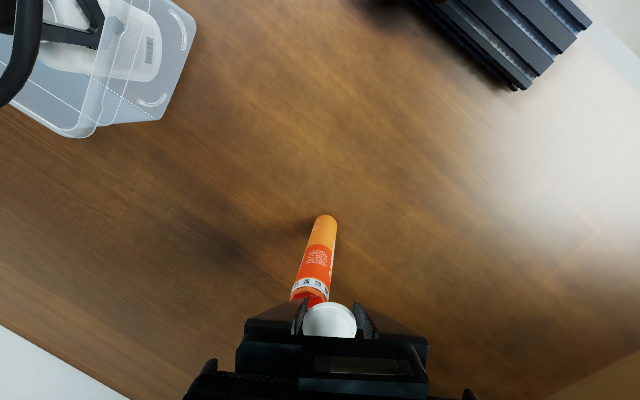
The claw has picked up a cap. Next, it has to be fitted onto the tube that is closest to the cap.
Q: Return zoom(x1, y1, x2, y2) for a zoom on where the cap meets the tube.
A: zoom(230, 230, 400, 400)
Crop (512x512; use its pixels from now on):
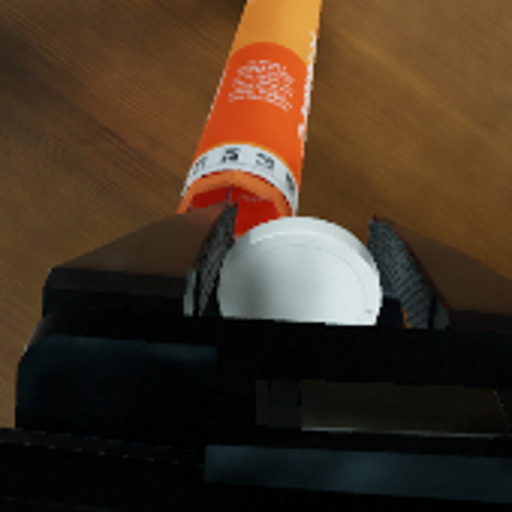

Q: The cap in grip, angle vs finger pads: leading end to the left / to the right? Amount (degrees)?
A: Hard to tell from this view: somewhere between 18 degrees left and 13 degrees right. I'd look again from closer, or from another side.

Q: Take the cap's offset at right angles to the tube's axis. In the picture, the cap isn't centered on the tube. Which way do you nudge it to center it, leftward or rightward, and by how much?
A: Leftward, 16.2 mm

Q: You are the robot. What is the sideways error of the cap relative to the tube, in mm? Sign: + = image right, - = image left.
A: +16.2 mm

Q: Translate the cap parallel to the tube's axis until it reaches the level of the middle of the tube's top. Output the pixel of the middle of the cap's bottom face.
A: (303, 242)

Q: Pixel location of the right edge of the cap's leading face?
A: (377, 292)

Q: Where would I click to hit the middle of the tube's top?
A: (233, 230)

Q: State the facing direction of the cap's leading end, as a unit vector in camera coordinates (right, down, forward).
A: [0.04, -0.29, 0.96]

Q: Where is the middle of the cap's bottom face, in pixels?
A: (299, 281)

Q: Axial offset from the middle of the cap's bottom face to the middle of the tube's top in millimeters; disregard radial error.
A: 11.5 mm
